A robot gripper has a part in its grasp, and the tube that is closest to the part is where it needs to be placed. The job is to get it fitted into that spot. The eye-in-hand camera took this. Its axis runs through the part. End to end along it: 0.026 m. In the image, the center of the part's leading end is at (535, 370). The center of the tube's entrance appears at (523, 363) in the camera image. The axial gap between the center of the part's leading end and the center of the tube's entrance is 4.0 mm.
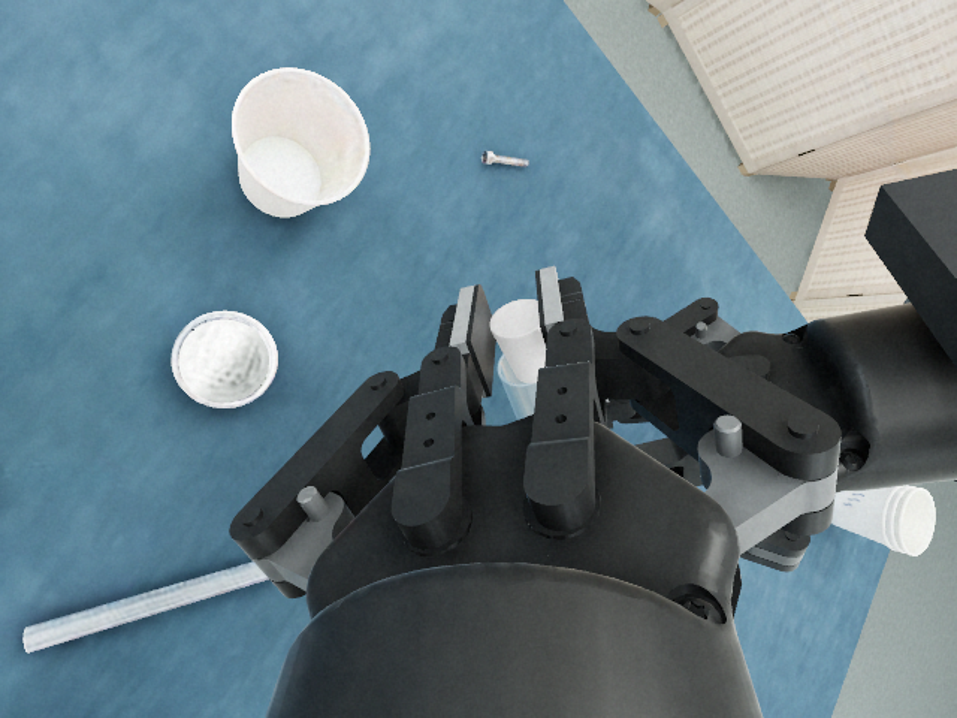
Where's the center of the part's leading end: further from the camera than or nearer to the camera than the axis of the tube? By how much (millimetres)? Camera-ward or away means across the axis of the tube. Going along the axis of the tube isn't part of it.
nearer, 8.1 mm
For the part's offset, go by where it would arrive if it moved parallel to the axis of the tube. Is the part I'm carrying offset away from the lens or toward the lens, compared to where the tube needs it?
It's offset toward the lens.
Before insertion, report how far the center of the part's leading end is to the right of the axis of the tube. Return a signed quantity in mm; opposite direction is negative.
3.6
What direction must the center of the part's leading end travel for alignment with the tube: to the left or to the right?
left
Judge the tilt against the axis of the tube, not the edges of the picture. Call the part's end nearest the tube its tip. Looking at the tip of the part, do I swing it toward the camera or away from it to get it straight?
Away
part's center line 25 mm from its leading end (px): (518, 319)
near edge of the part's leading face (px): (539, 383)
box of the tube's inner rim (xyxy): [499, 344, 546, 383]
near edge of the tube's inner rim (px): (529, 381)
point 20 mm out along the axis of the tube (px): (511, 330)
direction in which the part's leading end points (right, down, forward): [0.29, 0.71, 0.64]
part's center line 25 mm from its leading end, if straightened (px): (521, 327)
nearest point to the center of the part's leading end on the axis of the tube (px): (520, 357)
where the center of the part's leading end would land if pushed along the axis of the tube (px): (537, 376)
